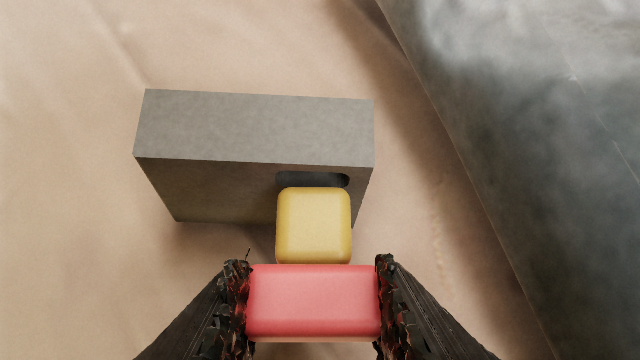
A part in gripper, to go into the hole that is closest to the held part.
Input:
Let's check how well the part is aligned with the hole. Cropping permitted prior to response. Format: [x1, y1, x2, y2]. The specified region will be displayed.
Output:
[180, 90, 450, 360]
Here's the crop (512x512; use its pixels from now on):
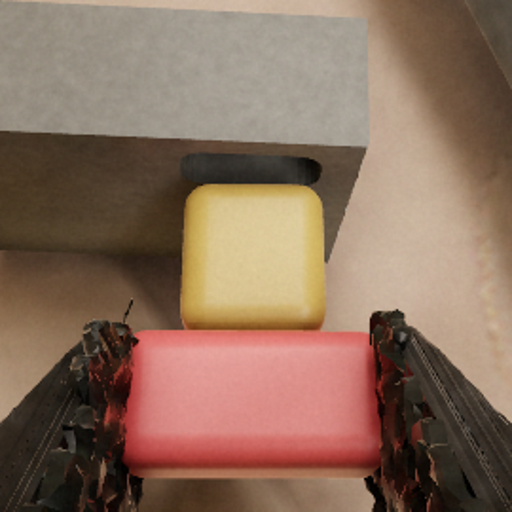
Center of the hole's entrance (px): (250, 170)
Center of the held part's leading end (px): (253, 190)
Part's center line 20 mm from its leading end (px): (253, 355)
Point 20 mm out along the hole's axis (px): (244, 338)
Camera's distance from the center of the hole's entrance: 11.1 cm
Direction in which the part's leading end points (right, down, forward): [-0.01, -0.88, 0.47]
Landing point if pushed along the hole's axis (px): (254, 176)
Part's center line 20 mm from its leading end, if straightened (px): (248, 358)

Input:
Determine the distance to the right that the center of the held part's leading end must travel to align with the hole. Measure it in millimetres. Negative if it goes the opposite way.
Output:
-0.5

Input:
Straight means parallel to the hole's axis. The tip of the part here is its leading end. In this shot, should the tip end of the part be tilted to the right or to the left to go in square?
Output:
It should be tilted to the right.

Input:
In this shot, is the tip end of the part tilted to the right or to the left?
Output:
It's tilted to the left.

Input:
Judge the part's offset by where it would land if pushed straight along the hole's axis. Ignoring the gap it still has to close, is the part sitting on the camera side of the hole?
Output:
No

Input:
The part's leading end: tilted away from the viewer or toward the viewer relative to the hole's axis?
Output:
Away
